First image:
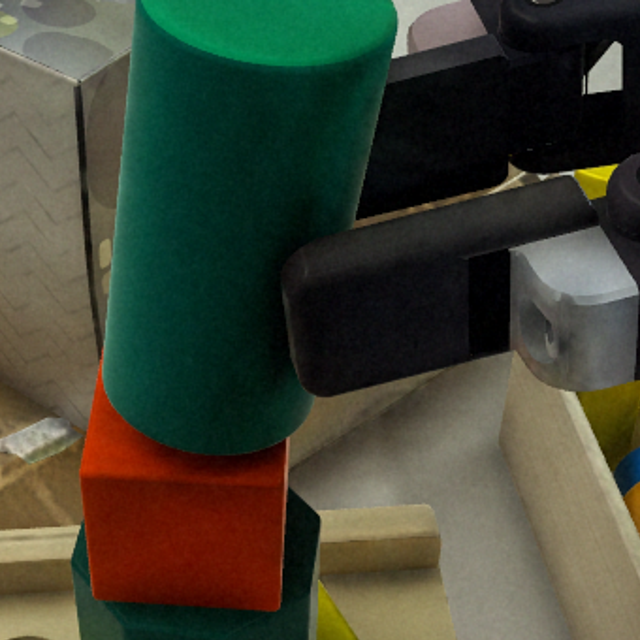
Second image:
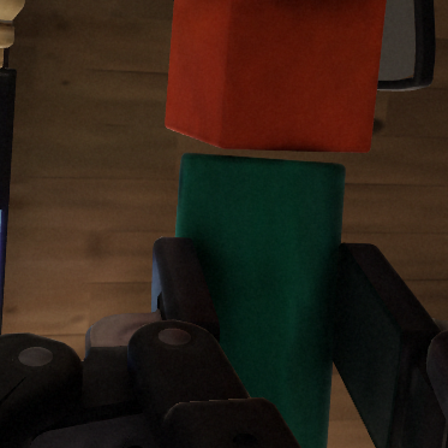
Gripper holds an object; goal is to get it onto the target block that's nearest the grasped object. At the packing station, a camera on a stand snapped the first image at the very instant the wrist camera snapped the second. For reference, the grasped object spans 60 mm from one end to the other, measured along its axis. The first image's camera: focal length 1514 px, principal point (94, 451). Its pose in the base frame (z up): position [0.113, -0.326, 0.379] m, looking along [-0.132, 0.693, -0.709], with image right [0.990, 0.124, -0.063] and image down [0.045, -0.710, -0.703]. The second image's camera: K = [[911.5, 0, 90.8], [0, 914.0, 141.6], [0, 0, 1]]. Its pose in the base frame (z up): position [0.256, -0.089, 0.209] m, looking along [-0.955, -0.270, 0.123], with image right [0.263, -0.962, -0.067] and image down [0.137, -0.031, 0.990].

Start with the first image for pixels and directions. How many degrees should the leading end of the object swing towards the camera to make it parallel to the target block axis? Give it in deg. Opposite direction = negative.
-1.4
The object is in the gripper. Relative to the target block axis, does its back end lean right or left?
Right
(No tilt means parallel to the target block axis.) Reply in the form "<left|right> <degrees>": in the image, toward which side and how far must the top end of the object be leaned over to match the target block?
left 7.0
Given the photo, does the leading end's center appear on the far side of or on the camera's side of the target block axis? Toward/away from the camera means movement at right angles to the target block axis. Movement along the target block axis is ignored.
Far side
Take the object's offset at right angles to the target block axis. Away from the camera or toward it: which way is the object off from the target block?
away
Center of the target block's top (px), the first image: (189, 402)
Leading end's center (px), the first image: (207, 384)
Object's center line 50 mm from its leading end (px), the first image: (254, 75)
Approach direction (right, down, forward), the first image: [0.06, 0.70, 0.71]
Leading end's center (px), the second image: (262, 157)
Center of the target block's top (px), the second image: (261, 141)
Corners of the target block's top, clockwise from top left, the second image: (162, 129), (296, 134), (372, 154), (218, 149)
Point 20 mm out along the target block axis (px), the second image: (252, 243)
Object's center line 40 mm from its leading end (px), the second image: (247, 369)
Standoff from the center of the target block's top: 3 mm
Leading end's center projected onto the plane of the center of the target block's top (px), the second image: (263, 142)
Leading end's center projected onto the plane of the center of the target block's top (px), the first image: (208, 398)
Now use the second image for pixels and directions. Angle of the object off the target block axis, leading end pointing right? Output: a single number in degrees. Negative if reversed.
-1.3
